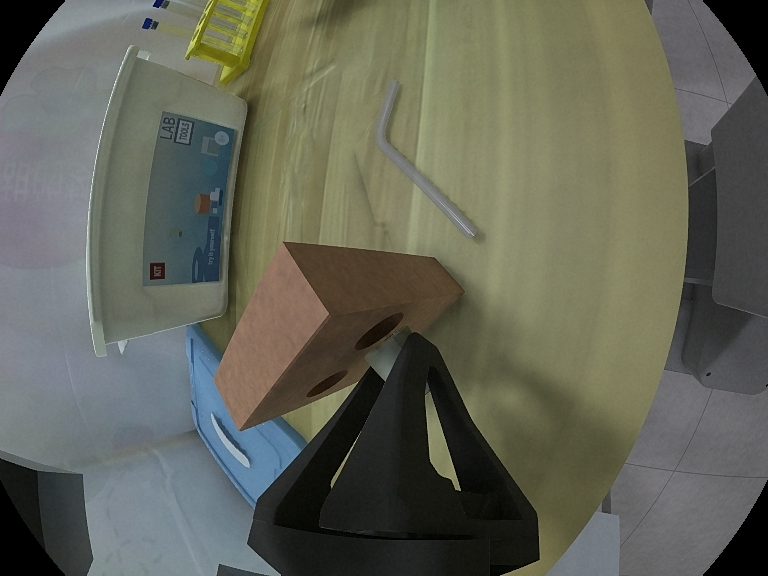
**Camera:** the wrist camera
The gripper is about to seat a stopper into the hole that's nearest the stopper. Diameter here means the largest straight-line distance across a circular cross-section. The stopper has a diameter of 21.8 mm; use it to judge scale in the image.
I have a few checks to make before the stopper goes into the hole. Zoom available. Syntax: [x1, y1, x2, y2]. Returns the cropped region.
[320, 280, 420, 380]
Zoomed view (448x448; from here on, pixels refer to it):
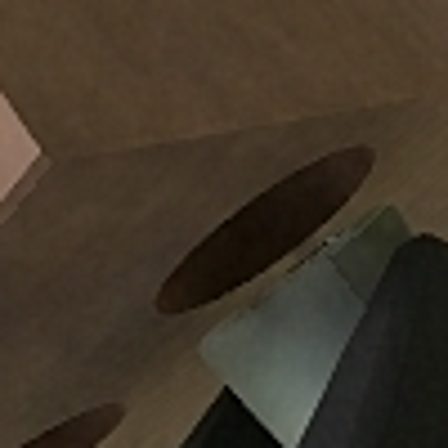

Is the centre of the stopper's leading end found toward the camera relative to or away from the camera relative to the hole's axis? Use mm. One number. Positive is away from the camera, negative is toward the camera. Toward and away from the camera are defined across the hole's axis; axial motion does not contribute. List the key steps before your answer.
Leading end at (290, 271), hole at (267, 233)
Gap along the axis ≈ 3.5 mm
Pushed straight in, it lands at (267, 240)
Its miss has a component of 5.8 px away from the camera
Scale that way ≈ 2.67 px/mm
Offset = 5.8 / 2.67 = 2.2 mm
So: 2.2

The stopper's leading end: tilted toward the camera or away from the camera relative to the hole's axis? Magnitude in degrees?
14° toward

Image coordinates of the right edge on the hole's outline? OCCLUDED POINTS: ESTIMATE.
(375, 152)

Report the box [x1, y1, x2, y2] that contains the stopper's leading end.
[193, 196, 387, 345]

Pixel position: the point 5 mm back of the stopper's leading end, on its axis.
(325, 315)

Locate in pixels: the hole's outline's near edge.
(245, 204)

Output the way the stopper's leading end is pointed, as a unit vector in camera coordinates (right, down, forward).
[-0.61, -0.78, 0.10]

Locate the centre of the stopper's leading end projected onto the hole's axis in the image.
(290, 264)

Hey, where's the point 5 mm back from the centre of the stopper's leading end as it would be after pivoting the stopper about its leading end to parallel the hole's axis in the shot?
(324, 315)
